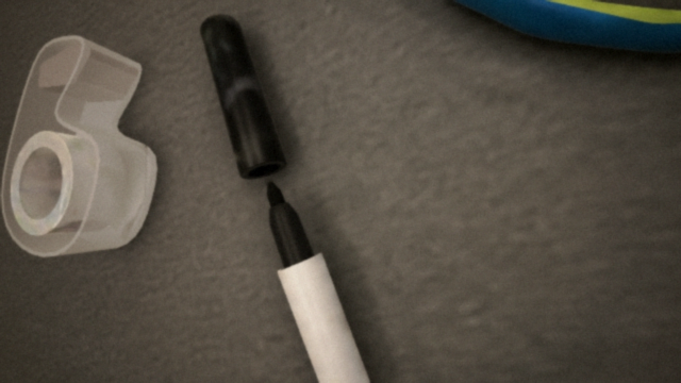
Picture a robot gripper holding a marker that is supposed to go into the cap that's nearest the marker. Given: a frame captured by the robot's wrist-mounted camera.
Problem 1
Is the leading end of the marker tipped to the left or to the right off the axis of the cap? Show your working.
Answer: Leading end at [269, 182]
50 mm back along its center line: [339, 362]
If it were straight, that would be at [329, 368]
The difference has a component of 11.8 px to the right
At about 4.07 px/mm, that's 11.8 / 4.07 = 2.9 mm
Its tail end leans asin(2.9 / 50) = 3° that way, so its leading end points to the left
So: left
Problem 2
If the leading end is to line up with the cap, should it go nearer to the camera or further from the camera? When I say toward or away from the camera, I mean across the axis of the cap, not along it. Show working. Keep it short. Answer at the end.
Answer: Leading end at [269, 182], cap at [264, 170]
Gap along the axis ≈ 6.2 mm
Pushed straight in, it lands at [263, 161]
Its miss has a component of 9.0 px nearer to the camera
Scale that way ≈ 1.03 px/mm
Offset = 9.0 / 1.03 = 8.7 mm
So: further
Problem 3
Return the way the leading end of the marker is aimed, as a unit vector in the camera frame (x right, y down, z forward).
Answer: [-0.38, -0.91, 0.13]
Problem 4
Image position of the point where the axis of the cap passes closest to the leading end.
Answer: [270, 189]
